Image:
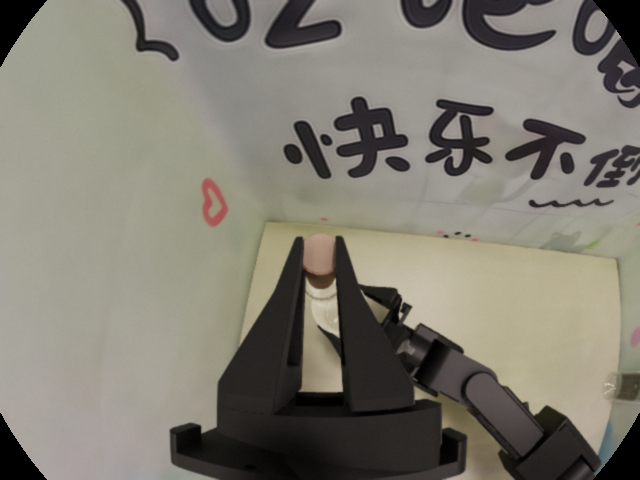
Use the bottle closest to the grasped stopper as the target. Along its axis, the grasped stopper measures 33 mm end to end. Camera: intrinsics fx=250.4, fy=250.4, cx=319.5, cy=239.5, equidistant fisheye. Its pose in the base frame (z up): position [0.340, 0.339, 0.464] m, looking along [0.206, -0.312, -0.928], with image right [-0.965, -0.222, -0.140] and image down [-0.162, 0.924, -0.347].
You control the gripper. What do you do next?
Tilt the grasped stopper's upper end 7.6 degrees left and 8.5 degrees toward the bottom of the picture, pivoting on its bottom. Then push it straight in.
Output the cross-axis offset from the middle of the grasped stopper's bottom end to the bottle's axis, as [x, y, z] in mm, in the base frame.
[-0.3, 0.3, 0.0]
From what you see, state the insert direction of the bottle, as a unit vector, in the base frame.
[0.00, 0.00, -1.00]
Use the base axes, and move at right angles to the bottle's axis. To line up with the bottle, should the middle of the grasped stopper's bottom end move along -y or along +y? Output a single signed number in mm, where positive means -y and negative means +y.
-0.3
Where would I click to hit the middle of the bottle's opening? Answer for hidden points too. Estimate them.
(321, 278)
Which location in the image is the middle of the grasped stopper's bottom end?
(321, 276)
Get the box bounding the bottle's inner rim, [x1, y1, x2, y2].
[304, 260, 339, 295]
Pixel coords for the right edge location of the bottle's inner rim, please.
(339, 277)
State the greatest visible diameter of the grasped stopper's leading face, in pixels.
28
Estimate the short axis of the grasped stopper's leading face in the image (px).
26
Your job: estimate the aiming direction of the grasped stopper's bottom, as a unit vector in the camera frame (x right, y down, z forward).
[0.01, 0.49, 0.87]
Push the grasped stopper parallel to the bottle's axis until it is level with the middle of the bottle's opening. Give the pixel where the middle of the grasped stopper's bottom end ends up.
(321, 277)
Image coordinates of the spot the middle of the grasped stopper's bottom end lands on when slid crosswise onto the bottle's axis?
(321, 277)
